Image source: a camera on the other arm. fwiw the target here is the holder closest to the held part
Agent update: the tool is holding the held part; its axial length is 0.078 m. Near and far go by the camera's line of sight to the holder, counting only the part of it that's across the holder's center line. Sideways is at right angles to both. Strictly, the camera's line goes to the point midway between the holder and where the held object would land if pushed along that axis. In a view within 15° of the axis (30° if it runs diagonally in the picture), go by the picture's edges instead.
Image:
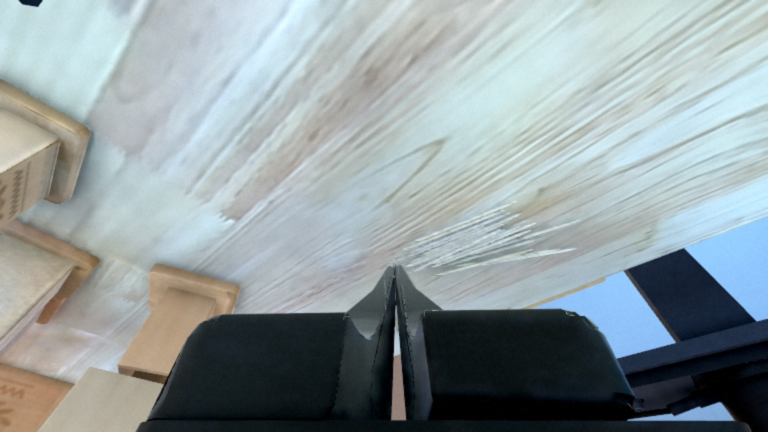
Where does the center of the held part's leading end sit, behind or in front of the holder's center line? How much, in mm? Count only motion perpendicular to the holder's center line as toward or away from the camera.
8 mm behind

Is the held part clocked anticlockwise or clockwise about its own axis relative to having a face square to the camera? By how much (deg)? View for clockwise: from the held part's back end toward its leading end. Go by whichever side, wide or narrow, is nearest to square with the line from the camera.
11° anticlockwise

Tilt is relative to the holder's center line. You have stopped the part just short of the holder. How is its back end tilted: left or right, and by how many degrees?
Left, 3°
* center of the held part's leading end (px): (133, 390)
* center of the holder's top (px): (148, 379)
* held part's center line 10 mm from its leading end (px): (121, 409)
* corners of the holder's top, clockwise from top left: (116, 363), (179, 375), (176, 393), (119, 384)
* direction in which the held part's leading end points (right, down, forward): [0.06, -0.62, 0.78]
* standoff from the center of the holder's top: 4 mm
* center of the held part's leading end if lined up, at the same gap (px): (144, 388)
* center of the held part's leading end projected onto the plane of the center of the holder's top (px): (138, 382)
